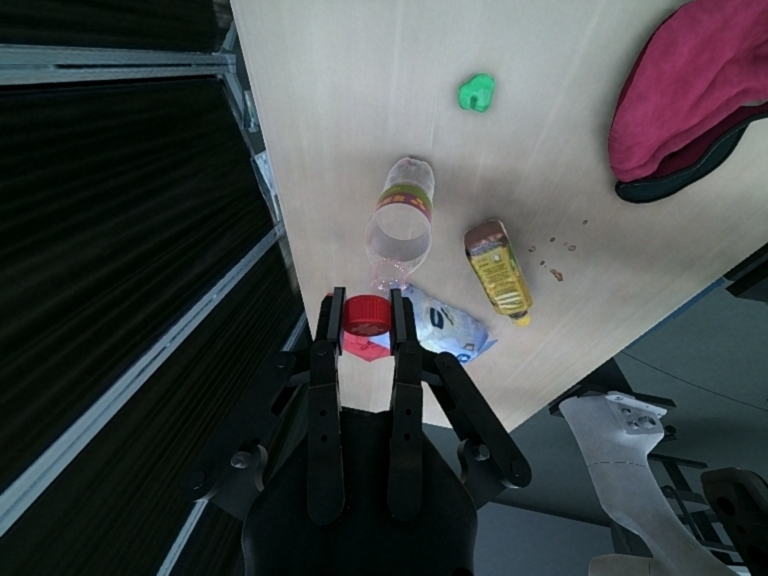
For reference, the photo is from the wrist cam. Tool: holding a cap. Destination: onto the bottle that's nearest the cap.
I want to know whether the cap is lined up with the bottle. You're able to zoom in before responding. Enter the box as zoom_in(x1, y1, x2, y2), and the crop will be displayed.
zoom_in(300, 240, 430, 370)
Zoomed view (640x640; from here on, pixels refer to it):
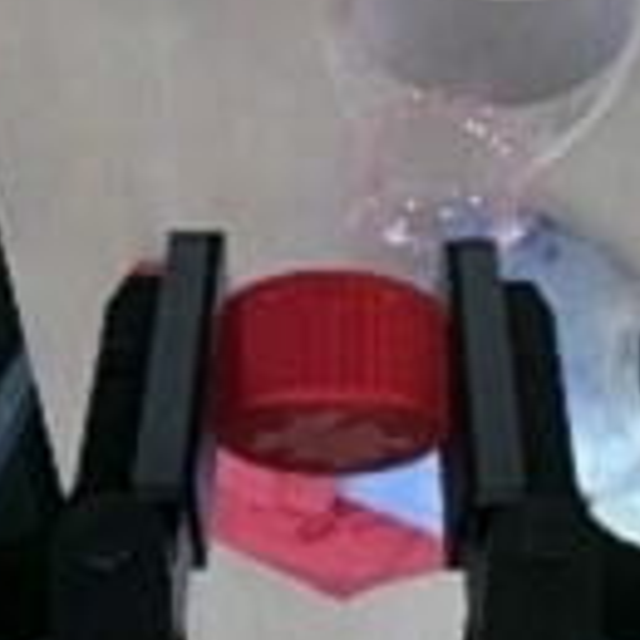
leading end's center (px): (332, 322)
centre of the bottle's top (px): (425, 245)
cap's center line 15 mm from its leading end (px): (330, 433)
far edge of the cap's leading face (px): (316, 367)
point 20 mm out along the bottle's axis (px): (401, 347)
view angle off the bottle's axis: 44°
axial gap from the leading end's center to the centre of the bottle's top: 24.0 mm
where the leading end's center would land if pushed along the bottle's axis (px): (368, 199)
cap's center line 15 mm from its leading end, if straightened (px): (305, 413)

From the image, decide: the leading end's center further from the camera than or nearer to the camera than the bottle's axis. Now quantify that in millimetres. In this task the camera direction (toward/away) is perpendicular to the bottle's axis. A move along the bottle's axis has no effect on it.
nearer, 5.9 mm

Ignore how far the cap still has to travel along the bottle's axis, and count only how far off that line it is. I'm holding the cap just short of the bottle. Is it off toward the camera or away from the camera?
It's off toward the camera.

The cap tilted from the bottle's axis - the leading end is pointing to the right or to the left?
left

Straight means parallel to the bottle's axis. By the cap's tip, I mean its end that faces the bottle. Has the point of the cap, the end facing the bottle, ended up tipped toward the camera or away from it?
Toward the camera
